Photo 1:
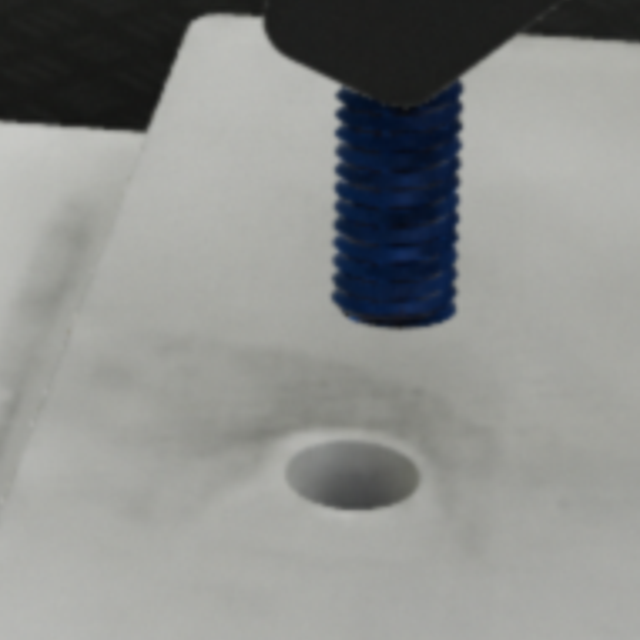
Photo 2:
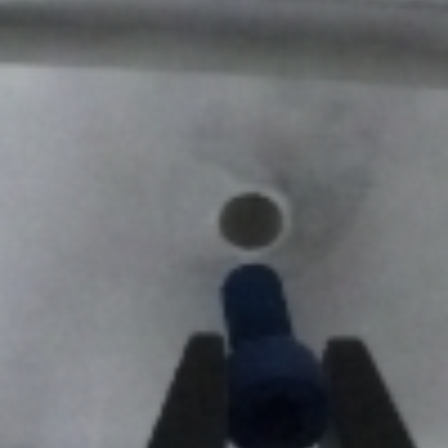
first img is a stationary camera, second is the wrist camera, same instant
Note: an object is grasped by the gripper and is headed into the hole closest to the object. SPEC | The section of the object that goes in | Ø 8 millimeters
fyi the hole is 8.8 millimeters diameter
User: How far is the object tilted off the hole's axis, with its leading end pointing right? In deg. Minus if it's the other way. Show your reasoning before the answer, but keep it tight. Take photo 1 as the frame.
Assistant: Leading end at (393, 307)
10 mm back along its center line: (397, 164)
If it were straight, that would be at (400, 171)
The difference has a component of 3.1 px left
At about 15.74 px/mm, that's 3.1 / 15.74 = 0.2 mm
Its tail end leans asin(0.2 / 10) = 1° that way, so its leading end points right
Final answer: 1

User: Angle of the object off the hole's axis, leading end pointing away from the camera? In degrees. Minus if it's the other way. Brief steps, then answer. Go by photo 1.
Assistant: Leading end at (393, 307)
10 mm back along its center line: (397, 164)
If it were straight, that would be at (400, 171)
The difference has a component of 8.3 px farther from the camera
At about 6.81 px/mm, that's 8.3 / 6.81 = 1.2 mm
Its tail end leans asin(1.2 / 10) = 7° that way, so its leading end points closer to the camera
Final answer: -7

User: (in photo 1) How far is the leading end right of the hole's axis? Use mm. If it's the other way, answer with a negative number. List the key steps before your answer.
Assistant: Leading end at (393, 307), hole at (352, 473)
Gap along the axis ≈ 12.9 mm
Pushed straight in, it lands at (385, 474)
Its miss has a component of 33.3 px right
Scale that way ≈ 15.01 px/mm
Offset = 33.3 / 15.01 = 2.2 mm
Final answer: 2.2
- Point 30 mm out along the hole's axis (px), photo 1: (370, 71)
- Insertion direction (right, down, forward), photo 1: [0.04, 0.89, 0.46]
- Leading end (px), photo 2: (250, 286)
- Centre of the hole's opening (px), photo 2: (250, 222)
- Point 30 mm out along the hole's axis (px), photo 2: (247, 352)
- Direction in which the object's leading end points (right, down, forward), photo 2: [-0.09, -0.59, 0.80]
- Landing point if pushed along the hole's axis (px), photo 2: (252, 235)

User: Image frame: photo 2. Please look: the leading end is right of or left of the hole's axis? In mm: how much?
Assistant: 0.2 mm right

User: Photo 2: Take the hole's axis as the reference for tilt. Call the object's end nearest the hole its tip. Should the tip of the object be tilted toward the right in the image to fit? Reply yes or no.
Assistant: yes

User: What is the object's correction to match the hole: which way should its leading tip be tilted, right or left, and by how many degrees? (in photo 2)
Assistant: Right, 7 degrees
